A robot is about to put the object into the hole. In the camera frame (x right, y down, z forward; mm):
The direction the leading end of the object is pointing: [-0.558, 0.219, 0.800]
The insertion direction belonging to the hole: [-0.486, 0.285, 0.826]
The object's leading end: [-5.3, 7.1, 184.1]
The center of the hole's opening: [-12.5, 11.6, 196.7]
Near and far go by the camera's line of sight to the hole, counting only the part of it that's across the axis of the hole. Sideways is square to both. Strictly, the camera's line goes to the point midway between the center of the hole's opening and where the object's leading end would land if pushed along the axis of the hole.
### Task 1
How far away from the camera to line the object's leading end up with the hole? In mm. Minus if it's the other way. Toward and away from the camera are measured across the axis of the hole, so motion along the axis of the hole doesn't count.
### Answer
0.0

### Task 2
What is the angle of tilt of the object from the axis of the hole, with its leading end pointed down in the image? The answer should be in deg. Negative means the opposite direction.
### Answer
-5.2

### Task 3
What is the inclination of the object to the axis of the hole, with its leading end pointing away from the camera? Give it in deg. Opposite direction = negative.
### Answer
-2.4
